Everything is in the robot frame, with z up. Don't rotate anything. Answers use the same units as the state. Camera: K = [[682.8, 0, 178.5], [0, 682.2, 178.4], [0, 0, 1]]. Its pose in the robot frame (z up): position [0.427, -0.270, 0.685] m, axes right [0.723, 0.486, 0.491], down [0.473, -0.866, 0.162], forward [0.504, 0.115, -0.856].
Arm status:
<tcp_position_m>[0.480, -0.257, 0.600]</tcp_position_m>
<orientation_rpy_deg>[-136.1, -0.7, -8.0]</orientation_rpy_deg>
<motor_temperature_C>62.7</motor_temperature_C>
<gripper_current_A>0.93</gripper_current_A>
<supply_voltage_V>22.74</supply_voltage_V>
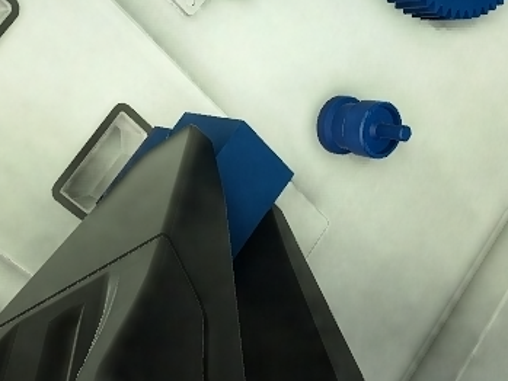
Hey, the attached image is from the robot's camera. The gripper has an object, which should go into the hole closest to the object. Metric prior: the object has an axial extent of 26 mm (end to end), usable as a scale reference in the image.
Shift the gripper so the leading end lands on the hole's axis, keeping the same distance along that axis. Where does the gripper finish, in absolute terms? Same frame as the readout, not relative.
[0.482, -0.257, 0.600]
